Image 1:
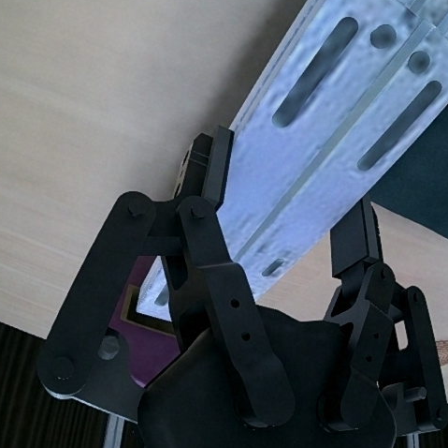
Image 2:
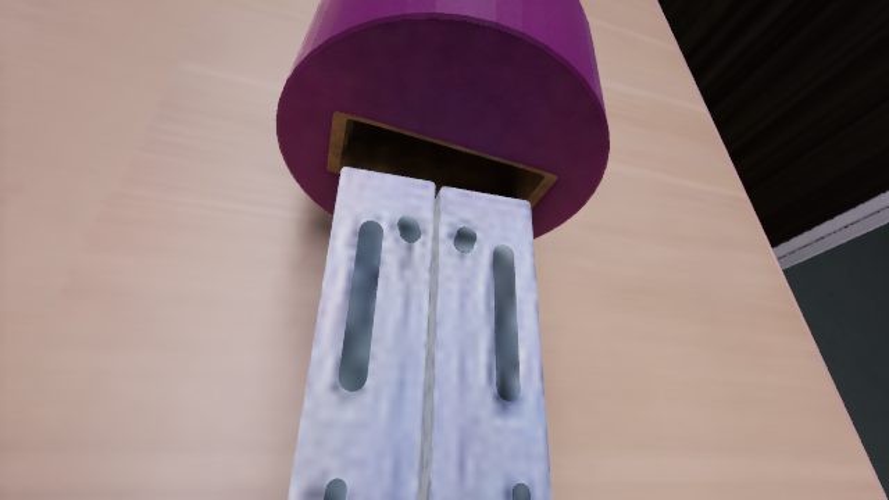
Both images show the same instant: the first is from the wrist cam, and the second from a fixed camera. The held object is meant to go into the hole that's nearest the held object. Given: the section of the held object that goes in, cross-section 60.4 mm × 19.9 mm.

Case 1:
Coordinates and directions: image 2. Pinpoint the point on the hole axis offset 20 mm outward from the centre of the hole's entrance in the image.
(435, 221)

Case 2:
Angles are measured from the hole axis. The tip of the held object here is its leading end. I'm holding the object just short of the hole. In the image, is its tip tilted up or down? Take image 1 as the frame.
Down

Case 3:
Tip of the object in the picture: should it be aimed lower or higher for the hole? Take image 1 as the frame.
higher

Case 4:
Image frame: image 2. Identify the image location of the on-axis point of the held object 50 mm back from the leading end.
(427, 352)

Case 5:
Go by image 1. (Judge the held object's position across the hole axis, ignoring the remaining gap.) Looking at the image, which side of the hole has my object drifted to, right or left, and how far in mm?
Right, 0.8 mm

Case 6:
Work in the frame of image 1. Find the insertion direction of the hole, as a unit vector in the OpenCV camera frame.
[-0.53, 0.57, 0.63]

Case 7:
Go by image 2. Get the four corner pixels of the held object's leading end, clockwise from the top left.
(343, 162), (531, 200), (506, 227), (338, 197)

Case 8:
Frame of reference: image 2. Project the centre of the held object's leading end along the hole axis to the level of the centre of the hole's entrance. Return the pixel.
(436, 176)

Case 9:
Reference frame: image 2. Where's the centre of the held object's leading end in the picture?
(434, 198)

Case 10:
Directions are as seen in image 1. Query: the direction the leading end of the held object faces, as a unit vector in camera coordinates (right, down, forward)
[-0.47, 0.64, 0.60]

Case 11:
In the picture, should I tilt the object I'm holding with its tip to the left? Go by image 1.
Yes

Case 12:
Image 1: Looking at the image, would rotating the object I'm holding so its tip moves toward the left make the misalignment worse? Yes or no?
No

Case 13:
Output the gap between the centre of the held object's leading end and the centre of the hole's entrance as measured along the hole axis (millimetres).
9.9 mm

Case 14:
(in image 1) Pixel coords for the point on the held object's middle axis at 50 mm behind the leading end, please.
(207, 277)

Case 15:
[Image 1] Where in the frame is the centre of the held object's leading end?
(180, 311)

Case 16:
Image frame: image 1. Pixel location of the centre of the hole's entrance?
(173, 317)

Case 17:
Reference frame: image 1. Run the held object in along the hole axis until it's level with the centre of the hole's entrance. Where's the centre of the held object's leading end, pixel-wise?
(174, 315)

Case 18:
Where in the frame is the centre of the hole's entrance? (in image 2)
(440, 173)
